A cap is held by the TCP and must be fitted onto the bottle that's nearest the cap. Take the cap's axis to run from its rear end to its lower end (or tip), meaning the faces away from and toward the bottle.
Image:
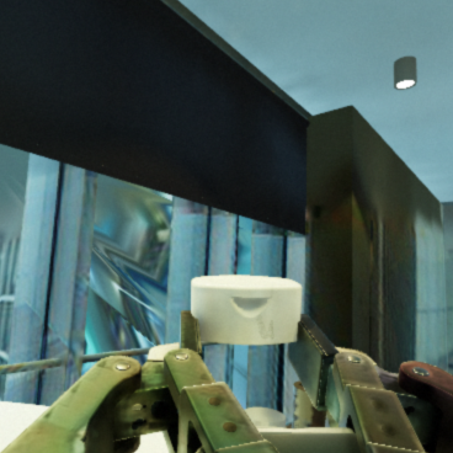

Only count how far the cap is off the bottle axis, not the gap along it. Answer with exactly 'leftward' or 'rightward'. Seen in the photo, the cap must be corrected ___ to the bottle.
rightward

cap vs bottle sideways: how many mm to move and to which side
9 mm, right

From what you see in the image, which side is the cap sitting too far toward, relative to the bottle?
The left

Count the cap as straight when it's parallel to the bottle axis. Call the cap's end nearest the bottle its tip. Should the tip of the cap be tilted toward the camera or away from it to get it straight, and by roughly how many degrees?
Toward the camera, 10.3°

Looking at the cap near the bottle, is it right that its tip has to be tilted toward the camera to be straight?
Yes

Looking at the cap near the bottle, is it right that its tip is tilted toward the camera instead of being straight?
No
